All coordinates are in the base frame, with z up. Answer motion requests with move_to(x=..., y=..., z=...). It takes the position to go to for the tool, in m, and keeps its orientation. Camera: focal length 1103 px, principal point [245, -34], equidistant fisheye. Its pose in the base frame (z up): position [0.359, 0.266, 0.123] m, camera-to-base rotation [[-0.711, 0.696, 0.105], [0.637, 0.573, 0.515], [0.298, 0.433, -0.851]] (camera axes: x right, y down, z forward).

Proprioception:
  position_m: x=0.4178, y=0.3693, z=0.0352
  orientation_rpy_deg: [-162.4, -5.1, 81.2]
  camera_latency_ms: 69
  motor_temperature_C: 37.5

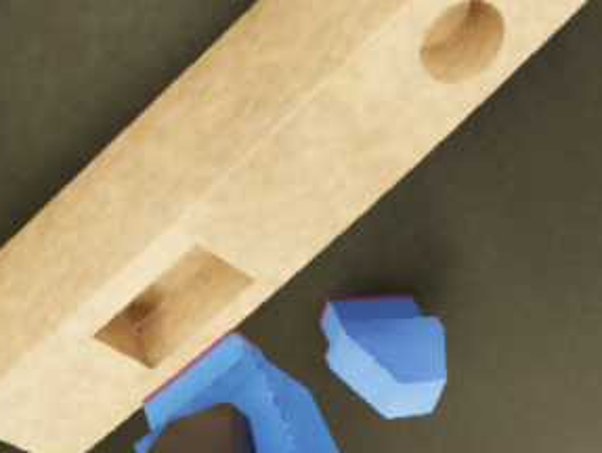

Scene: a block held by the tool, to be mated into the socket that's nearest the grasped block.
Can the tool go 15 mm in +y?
move_to(x=0.4178, y=0.3843, z=0.0352)
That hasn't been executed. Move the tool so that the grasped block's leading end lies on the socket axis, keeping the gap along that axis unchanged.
move_to(x=0.4194, y=0.3707, z=0.0352)
